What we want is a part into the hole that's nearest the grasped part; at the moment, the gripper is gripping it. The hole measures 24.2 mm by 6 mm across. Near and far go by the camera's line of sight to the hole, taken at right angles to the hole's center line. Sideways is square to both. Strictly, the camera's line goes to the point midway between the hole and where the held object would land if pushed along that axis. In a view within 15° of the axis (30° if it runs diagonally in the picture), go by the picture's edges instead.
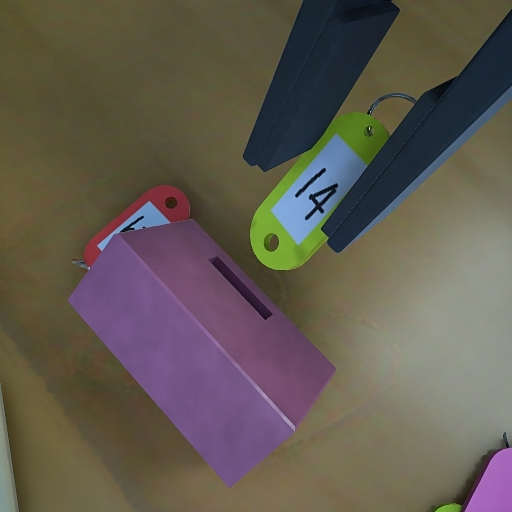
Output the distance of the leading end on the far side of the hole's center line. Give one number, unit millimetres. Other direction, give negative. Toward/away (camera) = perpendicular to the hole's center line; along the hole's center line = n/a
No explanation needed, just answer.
2.5

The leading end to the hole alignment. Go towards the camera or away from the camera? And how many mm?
towards, 2.5 mm

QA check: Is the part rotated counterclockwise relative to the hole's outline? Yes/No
No

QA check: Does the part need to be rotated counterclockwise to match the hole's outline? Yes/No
Yes

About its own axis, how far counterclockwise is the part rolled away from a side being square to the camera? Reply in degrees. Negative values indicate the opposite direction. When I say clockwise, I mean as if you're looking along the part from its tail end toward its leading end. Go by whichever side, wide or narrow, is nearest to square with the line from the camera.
-28

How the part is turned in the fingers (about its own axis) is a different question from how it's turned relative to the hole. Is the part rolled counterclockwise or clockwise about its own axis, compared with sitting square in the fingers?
clockwise

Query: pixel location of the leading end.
(260, 258)

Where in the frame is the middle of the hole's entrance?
(240, 287)

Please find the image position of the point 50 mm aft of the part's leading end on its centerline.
(382, 120)

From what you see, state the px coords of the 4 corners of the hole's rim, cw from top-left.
(207, 259), (217, 256), (273, 314), (265, 320)

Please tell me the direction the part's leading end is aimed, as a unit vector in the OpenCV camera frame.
[-0.60, 0.68, 0.41]

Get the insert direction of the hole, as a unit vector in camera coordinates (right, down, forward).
[-0.61, 0.69, 0.39]

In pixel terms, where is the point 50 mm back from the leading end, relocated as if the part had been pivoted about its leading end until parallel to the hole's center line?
(382, 120)

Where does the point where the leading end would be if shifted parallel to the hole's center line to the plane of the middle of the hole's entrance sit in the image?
(239, 281)

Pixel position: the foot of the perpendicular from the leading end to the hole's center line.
(261, 263)

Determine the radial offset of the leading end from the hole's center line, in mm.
2.9 mm
